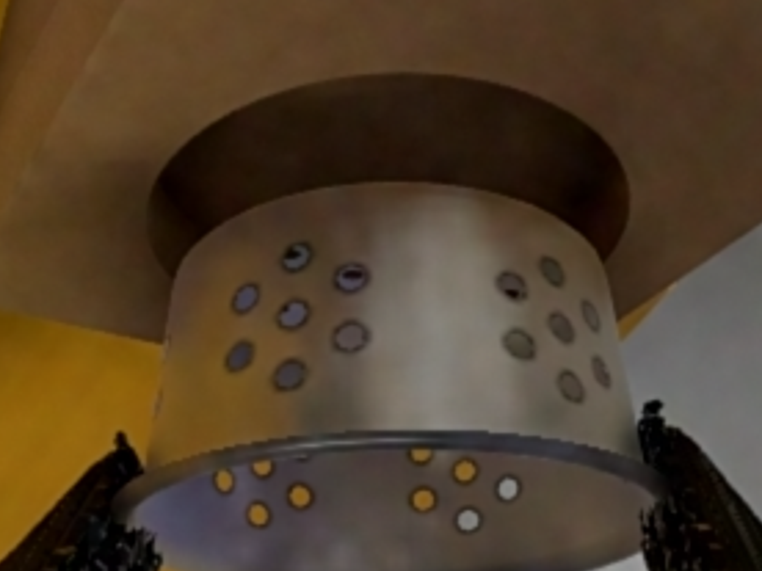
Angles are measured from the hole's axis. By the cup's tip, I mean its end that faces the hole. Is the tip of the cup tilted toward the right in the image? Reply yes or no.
yes
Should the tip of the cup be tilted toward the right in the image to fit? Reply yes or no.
no
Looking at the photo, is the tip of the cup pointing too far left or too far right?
It's pointing too far right.
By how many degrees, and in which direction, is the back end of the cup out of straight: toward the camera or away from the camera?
5°, away from the camera
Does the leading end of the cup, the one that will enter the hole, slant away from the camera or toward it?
toward
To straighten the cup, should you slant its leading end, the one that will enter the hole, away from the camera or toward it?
away
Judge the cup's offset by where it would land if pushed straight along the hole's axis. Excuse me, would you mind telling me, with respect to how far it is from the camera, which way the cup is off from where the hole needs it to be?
Too far from the camera
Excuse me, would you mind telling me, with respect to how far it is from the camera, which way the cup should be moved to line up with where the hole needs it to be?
Nearer the camera
